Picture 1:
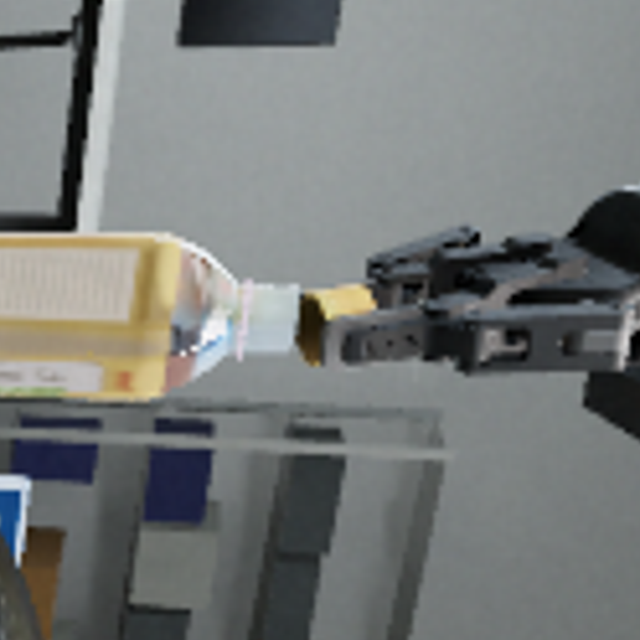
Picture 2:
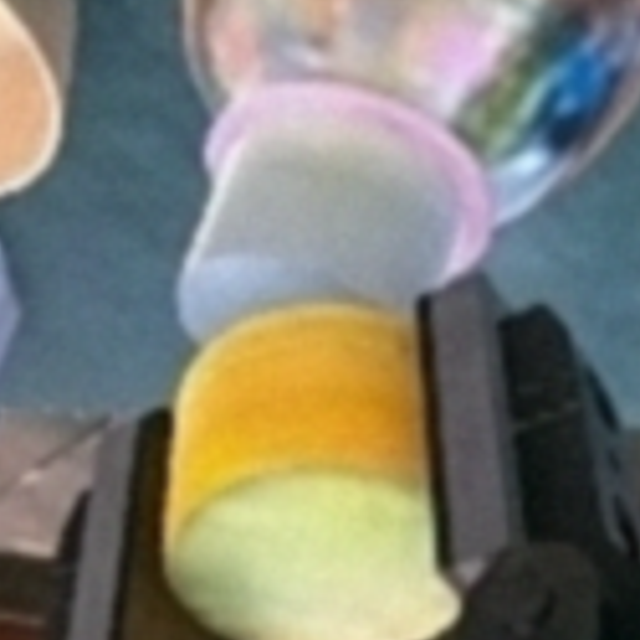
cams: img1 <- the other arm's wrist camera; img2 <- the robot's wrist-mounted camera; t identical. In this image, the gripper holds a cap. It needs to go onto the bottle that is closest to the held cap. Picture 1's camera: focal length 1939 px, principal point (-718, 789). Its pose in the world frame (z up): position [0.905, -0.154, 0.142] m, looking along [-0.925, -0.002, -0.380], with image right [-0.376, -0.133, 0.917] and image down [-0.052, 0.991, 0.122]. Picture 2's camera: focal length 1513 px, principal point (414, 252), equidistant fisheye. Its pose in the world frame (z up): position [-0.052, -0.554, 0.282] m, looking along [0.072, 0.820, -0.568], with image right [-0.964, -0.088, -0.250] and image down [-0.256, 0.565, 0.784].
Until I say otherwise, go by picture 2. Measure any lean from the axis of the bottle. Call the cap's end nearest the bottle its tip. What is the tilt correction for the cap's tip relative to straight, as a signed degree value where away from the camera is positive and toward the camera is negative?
-17.9°
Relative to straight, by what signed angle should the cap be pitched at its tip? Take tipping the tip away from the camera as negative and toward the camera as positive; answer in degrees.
+17.9°
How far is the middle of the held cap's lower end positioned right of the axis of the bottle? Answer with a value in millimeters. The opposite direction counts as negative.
6.4
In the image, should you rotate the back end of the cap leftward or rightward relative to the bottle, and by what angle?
Leftward, 12.6°
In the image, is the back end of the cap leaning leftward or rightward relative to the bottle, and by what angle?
Rightward, 12.6°
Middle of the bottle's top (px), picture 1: (294, 320)
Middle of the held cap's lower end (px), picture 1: (311, 329)
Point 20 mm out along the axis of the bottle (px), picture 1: (346, 321)
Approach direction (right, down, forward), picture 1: [-0.92, -0.12, 0.38]
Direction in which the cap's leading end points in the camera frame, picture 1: [-0.98, 0.14, 0.11]
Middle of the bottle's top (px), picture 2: (294, 334)
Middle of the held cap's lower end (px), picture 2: (329, 416)
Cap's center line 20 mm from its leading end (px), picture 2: (329, 567)
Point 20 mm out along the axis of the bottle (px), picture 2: (236, 497)
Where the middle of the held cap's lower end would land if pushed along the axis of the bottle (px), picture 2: (348, 359)
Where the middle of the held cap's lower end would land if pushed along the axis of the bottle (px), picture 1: (292, 329)
